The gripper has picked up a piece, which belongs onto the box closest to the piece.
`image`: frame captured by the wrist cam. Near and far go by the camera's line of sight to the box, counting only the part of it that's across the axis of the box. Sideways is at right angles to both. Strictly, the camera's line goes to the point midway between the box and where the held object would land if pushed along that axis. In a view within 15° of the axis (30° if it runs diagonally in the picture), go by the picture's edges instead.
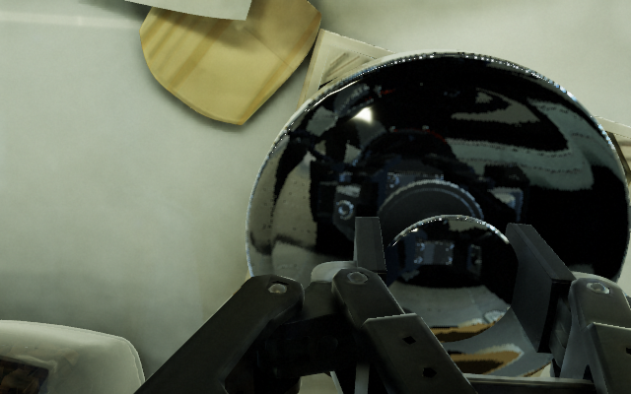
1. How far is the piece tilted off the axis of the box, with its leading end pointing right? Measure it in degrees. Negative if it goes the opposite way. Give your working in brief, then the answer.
Leading end at (426, 229)
30 mm back along its center line: (441, 267)
If it were straight, that would be at (446, 265)
The difference has a component of 6.0 px left
At about 3.27 px/mm, that's 6.0 / 3.27 = 1.8 mm
Its back end leans asin(1.8 / 30) = 3° that way, so its leading end points right
=> 3
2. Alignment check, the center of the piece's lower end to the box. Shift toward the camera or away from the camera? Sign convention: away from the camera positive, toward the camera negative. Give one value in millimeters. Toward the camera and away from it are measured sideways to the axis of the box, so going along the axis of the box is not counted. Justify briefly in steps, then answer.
Leading end at (426, 229), box at (433, 248)
Gap along the axis ≈ 10.7 mm
Pushed straight on, it lands at (420, 219)
Its miss has a component of 31.2 px toward the camera
Scale that way ≈ 2.38 px/mm
Offset = 31.2 / 2.38 = 13.1 mm
=> 13.1
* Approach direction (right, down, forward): [-0.01, -0.31, 0.95]
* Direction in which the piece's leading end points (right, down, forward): [0.05, -0.33, 0.94]
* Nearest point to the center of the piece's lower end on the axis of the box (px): (439, 259)
